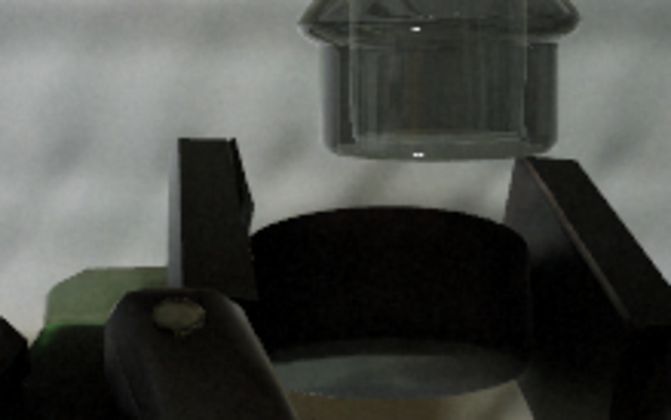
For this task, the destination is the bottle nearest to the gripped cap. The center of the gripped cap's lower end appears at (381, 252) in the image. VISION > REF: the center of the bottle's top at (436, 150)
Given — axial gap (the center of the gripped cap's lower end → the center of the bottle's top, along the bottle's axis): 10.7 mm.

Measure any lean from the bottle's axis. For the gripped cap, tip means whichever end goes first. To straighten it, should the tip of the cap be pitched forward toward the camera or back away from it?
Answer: The tip should be pitched forward toward the camera.
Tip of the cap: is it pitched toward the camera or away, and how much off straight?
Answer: Away, 27.0°
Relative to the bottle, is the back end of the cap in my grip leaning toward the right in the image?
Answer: Yes
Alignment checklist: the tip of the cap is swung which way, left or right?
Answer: left
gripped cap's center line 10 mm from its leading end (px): (384, 344)
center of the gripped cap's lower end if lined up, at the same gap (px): (435, 252)
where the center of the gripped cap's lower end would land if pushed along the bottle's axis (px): (382, 151)
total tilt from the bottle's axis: 27.1 degrees
